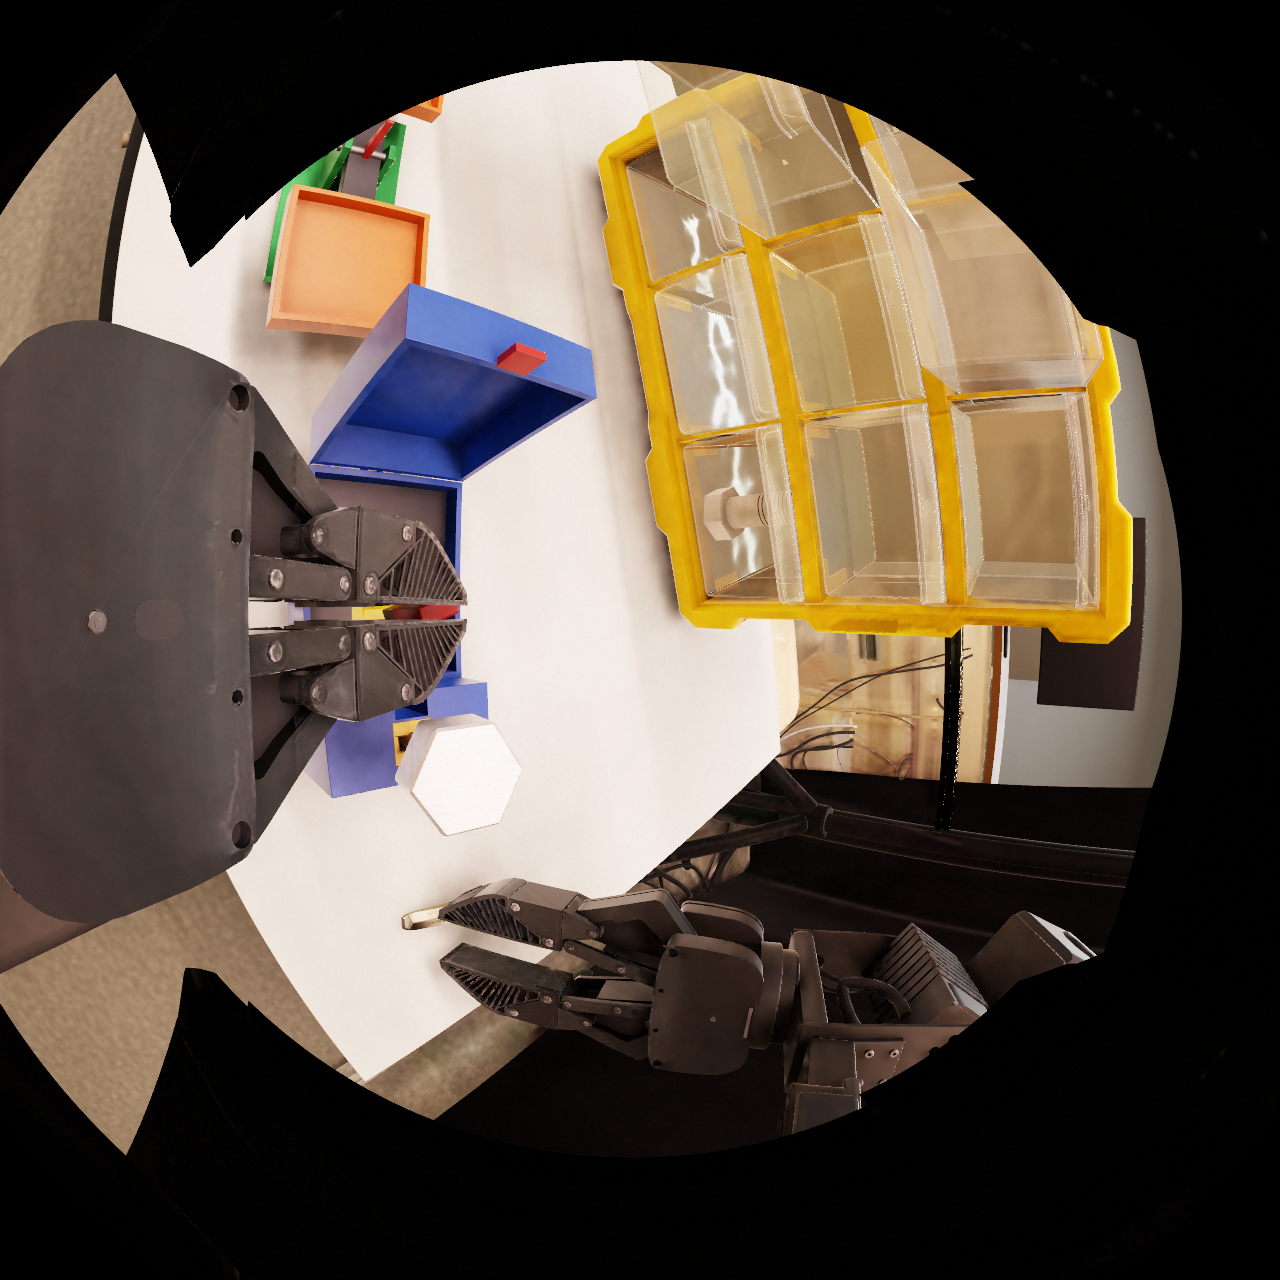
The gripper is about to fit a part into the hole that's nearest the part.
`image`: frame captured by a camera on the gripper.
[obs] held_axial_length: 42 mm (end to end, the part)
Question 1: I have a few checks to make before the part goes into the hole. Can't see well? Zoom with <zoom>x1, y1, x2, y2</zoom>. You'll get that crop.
<zoom>360, 560, 480, 680</zoom>
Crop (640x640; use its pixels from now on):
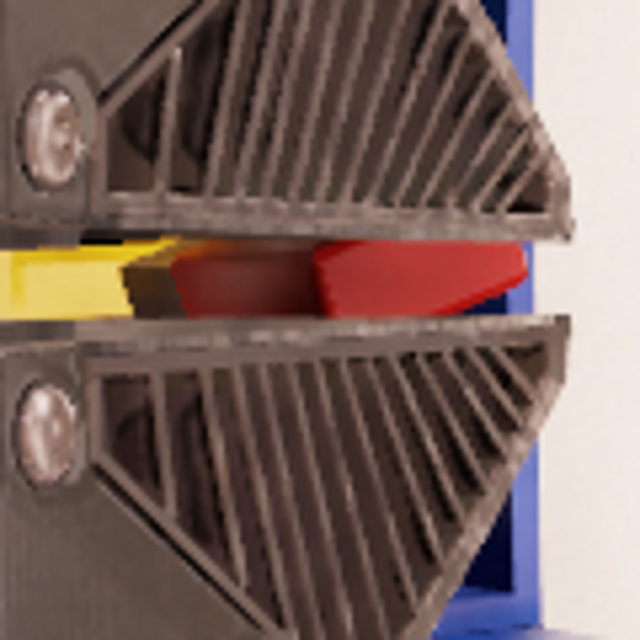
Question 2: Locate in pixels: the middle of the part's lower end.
[186, 267]
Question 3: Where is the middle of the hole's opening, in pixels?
[97, 210]
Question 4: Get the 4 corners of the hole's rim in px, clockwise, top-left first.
[17, 163], [175, 163], [175, 254], [18, 257]
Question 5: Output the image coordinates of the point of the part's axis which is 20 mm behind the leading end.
[290, 267]
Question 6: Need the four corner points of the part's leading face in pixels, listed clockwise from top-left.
[115, 266], [238, 215], [255, 268], [133, 320]
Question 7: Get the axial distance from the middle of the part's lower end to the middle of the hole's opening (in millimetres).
19
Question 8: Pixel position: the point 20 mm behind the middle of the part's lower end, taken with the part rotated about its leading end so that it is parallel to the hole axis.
[295, 266]
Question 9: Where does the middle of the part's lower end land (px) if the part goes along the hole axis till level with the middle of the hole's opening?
[97, 268]
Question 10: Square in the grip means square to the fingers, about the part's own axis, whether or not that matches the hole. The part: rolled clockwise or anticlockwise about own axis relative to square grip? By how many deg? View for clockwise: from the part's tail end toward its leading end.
20.4 degrees anticlockwise
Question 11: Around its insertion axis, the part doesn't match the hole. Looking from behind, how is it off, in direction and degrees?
Counter-clockwise by 19.5°
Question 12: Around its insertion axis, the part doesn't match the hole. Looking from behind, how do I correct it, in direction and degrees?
Clockwise by 19.5°
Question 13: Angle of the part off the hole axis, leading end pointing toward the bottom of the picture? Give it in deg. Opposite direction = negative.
-0.3
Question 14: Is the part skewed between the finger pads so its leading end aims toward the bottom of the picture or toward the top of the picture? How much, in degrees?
0.1 degrees up
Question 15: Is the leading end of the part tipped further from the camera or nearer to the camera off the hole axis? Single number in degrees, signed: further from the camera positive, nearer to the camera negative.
1.3
